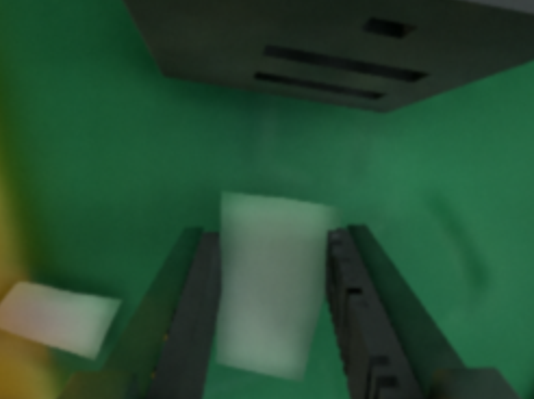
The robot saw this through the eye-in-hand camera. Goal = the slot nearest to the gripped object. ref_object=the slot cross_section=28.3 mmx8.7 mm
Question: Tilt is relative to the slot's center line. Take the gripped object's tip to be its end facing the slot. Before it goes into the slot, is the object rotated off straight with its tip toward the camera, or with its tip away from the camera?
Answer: It's rotated with its tip away from the camera.
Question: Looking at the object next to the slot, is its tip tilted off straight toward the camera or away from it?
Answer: Its tip is tilted off away from the camera.
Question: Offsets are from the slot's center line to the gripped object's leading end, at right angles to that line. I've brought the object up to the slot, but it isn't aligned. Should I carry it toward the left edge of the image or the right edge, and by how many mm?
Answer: The right edge, 7.2 mm
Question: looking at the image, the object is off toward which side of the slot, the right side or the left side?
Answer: the left side
